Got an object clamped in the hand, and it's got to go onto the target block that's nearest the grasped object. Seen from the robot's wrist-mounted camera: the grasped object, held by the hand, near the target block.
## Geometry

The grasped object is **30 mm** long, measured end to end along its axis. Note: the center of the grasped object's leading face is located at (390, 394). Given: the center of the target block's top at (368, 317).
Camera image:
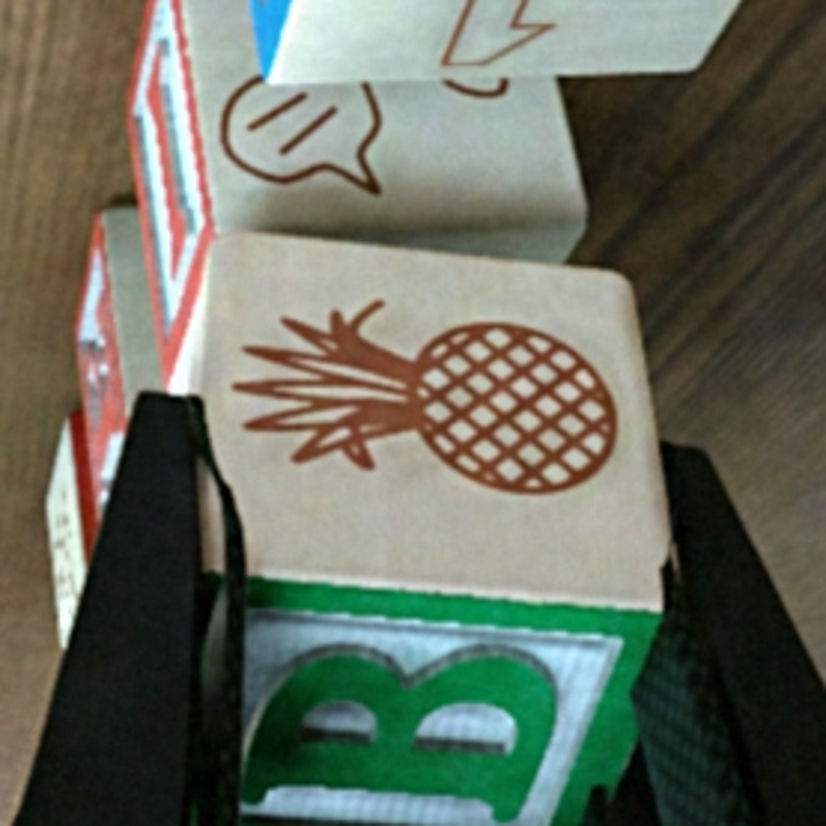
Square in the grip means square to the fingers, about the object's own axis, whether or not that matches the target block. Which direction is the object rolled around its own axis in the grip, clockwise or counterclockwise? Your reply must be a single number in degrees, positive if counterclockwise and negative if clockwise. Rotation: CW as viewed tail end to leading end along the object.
+3

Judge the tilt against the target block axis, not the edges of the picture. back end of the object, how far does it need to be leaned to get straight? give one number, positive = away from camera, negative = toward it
+23°

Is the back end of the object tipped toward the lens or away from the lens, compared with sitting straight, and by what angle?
Toward the lens, 23°

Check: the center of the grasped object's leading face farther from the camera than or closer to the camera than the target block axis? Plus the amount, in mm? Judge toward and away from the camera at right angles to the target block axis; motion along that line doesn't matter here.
closer, 12.1 mm

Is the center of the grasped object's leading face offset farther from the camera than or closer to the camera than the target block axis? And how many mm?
closer, 12.1 mm

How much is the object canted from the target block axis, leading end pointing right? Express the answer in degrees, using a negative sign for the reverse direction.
+6

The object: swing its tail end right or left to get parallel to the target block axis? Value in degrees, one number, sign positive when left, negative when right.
-6

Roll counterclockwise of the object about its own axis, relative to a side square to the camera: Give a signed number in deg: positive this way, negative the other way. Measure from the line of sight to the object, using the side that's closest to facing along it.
-11
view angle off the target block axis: 67 degrees
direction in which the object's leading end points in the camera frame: [-0.03, -0.68, 0.74]
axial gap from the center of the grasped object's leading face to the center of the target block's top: 11.6 mm
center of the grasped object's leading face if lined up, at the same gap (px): (392, 450)
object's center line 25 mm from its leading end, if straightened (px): (452, 730)
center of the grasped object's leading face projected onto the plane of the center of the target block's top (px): (365, 253)
